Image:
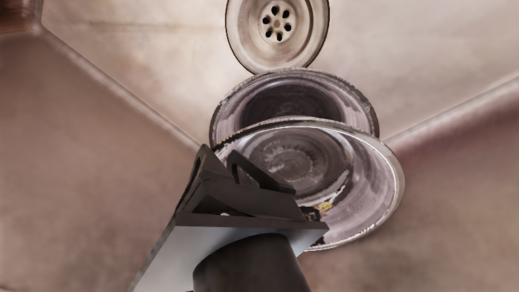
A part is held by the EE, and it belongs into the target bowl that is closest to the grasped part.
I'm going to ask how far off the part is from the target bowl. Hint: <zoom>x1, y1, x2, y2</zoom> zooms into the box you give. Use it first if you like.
<zoom>180, 32, 440, 292</zoom>
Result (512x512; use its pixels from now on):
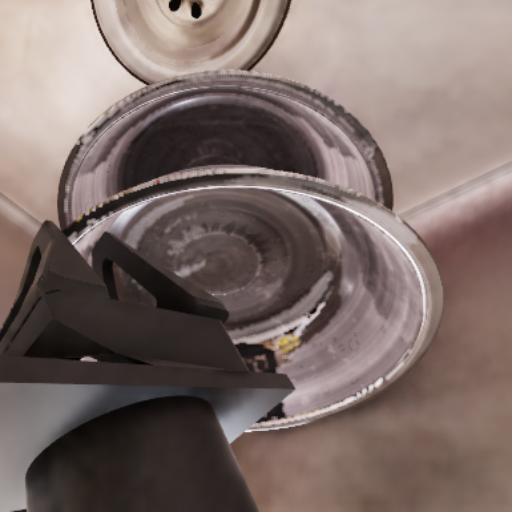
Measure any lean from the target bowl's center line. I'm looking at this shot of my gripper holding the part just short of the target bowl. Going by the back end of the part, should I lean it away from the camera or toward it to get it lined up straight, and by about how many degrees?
Away from the camera, 2°
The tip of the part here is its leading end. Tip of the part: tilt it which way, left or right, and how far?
2° to the right
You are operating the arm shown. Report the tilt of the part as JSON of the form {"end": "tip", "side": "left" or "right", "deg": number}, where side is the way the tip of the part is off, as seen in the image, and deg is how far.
{"end": "tip", "side": "left", "deg": 2}
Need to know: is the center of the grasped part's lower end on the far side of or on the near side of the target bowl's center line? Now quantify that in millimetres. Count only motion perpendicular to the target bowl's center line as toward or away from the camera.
far side, 19 mm
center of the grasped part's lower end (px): (216, 264)
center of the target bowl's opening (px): (213, 237)
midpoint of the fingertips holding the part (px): (73, 236)
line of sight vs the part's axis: 43 degrees
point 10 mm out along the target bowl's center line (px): (213, 248)
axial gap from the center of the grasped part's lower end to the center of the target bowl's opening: 5 mm
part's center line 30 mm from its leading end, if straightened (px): (217, 299)
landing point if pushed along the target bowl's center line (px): (216, 258)
